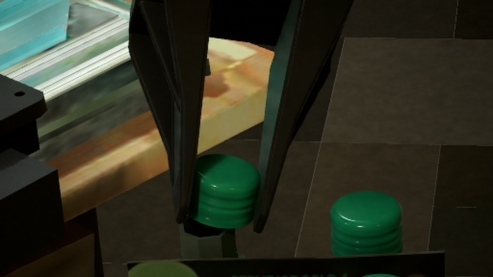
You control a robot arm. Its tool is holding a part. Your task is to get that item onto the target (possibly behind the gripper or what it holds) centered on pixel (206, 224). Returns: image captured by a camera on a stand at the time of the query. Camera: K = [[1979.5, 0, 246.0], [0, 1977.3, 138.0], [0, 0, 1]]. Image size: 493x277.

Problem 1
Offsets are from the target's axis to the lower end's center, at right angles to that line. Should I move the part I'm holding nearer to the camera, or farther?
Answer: I should move it nearer.
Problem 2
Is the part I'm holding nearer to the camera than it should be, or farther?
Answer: It's farther than it should be.
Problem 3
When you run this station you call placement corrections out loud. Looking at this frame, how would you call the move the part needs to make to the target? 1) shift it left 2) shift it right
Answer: 1
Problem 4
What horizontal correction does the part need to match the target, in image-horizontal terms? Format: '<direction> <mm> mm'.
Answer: left 5 mm
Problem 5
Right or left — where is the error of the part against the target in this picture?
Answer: Right
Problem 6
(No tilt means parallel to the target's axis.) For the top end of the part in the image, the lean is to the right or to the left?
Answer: right
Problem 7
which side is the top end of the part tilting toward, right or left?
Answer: right
